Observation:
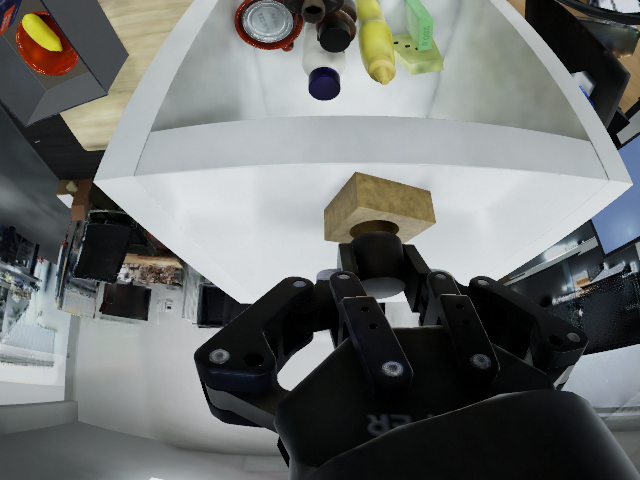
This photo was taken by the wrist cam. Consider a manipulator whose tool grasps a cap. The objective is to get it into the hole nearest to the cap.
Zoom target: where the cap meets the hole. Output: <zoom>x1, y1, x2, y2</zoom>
<zoom>320, 170, 470, 320</zoom>
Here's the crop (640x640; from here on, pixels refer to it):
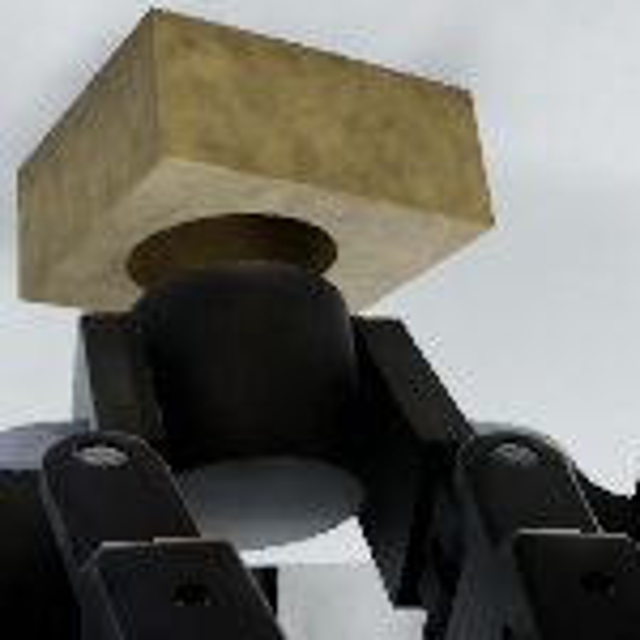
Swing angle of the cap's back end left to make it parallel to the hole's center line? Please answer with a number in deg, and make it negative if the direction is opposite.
1
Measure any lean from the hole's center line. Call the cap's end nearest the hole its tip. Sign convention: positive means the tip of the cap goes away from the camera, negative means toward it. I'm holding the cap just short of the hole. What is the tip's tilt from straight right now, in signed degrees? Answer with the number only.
11
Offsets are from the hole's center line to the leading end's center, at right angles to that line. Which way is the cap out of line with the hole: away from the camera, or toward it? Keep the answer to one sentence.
It is out of line toward the camera.
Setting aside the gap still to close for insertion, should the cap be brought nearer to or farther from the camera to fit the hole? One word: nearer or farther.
farther
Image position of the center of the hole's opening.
(231, 261)
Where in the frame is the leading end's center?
(235, 325)
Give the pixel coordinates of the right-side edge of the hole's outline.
(339, 253)
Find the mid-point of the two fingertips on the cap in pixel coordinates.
(232, 384)
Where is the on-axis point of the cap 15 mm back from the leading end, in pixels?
(244, 426)
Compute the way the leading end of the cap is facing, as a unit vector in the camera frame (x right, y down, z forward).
[0.02, -0.83, 0.56]
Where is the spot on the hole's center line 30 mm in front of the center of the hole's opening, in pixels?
(245, 460)
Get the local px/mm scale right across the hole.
6.8
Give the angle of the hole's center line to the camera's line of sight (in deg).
66
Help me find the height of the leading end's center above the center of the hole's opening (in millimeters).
15.5
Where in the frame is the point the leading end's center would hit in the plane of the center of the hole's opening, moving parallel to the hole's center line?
(227, 219)
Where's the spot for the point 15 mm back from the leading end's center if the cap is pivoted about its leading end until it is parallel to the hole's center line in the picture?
(242, 434)
